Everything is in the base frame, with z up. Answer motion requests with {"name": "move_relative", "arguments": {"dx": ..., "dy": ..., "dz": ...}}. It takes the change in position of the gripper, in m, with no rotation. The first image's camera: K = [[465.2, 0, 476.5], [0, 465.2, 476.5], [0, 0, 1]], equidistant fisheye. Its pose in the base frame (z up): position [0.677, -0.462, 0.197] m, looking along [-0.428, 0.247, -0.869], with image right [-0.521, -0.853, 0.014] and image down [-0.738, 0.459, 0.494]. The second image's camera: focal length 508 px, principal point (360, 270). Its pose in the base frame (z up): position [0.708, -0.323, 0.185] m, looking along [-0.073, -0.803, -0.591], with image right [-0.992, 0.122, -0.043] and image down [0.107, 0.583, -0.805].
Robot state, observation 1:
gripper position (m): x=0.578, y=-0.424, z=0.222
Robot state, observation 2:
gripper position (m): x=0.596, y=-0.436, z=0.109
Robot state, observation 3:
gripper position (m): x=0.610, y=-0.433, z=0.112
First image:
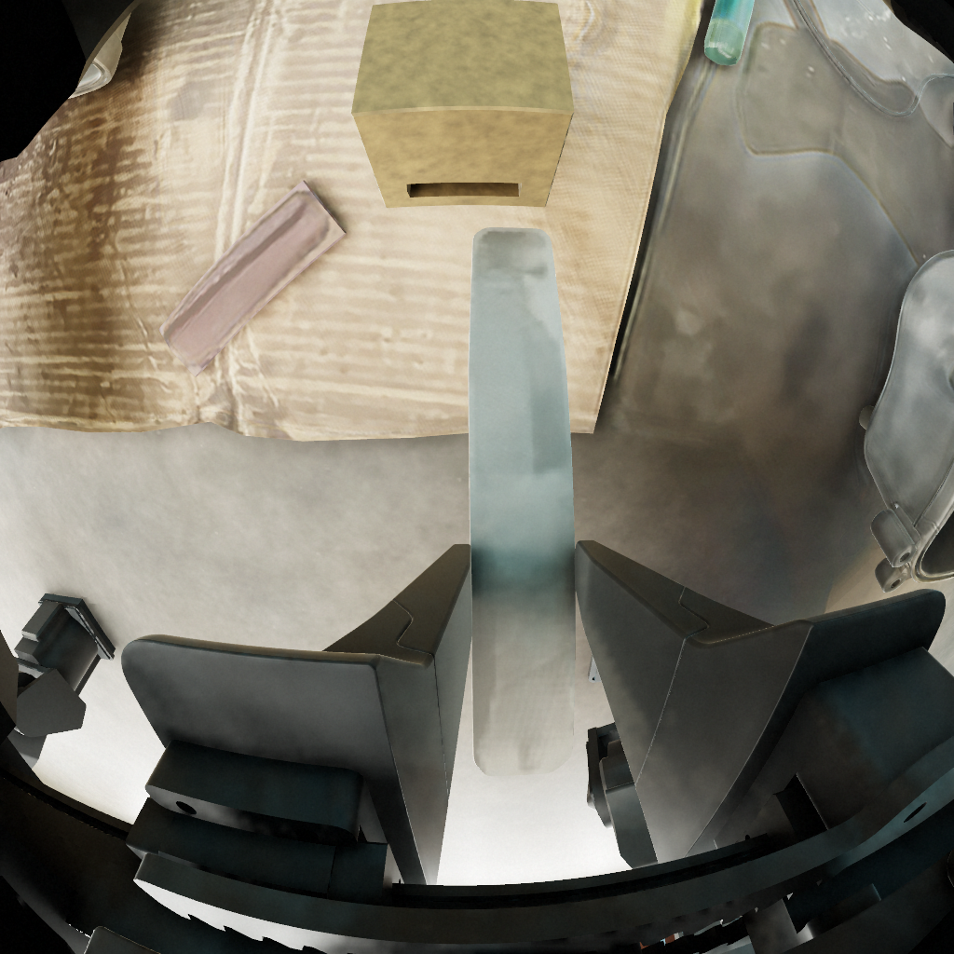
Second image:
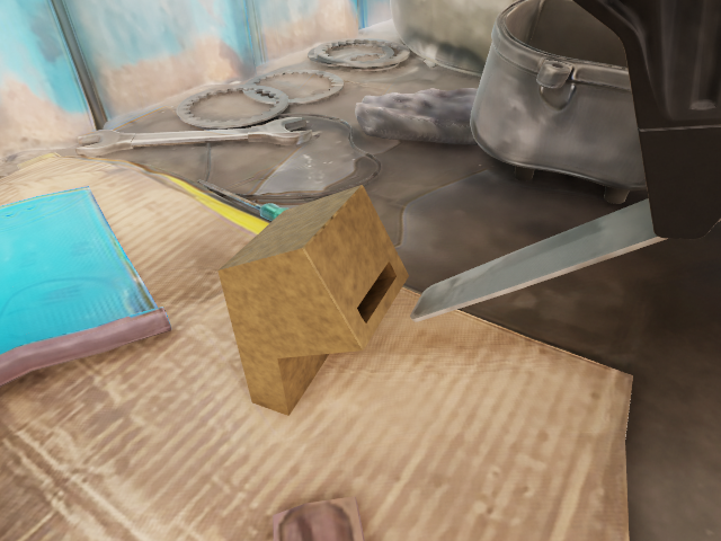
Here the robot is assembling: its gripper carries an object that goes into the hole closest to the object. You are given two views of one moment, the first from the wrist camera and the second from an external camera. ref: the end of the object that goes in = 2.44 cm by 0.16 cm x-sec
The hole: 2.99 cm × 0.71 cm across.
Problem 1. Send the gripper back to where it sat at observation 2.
{"name": "move_relative", "arguments": {"dx": -0.014, "dy": -0.003, "dz": -0.003}}
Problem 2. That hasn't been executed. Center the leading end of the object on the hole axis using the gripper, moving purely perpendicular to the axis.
{"name": "move_relative", "arguments": {"dx": 0.014, "dy": 0.008, "dz": 0.016}}
